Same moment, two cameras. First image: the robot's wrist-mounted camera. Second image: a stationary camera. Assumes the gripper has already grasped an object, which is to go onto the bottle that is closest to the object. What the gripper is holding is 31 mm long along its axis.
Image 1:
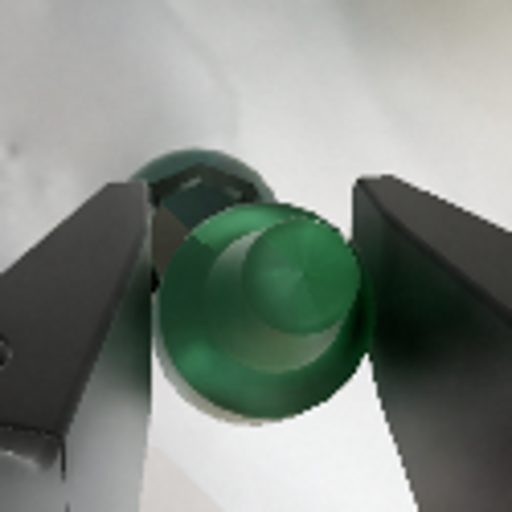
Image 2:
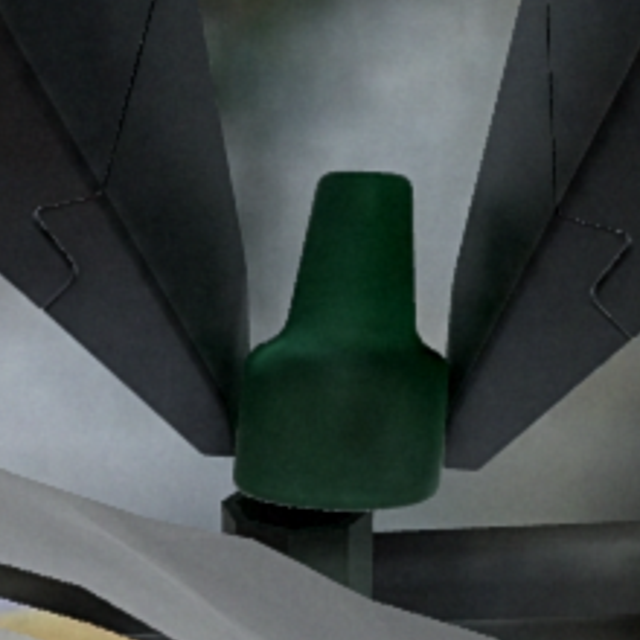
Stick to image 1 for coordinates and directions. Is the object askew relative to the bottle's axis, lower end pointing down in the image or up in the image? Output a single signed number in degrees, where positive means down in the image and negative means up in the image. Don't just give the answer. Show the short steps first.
Lower end at (250, 322)
30 mm back along its center line: (282, 269)
If it were straight, that would be at (276, 346)
The difference has a component of 76.8 px up in the image
At about 13.58 px/mm, that's 76.8 / 13.58 = 5.7 mm
Its rear end leans asin(5.7 / 30) = 11° that way, so its lower end points down in the image
Final answer: 11
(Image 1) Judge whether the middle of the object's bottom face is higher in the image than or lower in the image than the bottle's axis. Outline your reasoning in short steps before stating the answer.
Lower end at (250, 322), bottle at (201, 236)
Gap along the axis ≈ 5.1 mm
Pushed straight on, it lands at (247, 320)
Its miss has a component of 83.9 px down in the image
Scale that way ≈ 9.48 px/mm
Offset = 83.9 / 9.48 = 8.9 mm
Final answer: lower
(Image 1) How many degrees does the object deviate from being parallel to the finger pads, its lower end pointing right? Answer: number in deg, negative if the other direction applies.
0
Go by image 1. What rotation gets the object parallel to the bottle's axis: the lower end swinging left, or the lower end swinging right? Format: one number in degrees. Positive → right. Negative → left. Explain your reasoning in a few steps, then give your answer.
Lower end at (250, 322)
30 mm back along its center line: (282, 269)
If it were straight, that would be at (276, 346)
The difference has a component of 8.0 px right
At about 13.35 px/mm, that's 8.0 / 13.35 = 0.6 mm
Its rear end leans asin(0.6 / 30) = 1° that way, so its lower end points left
Final answer: 1
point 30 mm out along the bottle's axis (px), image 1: (208, 228)
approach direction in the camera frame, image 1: [0.00, 0.18, 0.98]
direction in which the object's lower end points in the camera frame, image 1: [-0.02, 0.37, 0.93]
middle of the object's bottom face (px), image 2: (335, 492)
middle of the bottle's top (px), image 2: (296, 503)
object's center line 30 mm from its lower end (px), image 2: (350, 179)
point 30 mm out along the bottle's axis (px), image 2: (296, 219)
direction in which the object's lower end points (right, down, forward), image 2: [-0.04, 0.98, 0.17]
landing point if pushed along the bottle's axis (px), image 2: (335, 539)
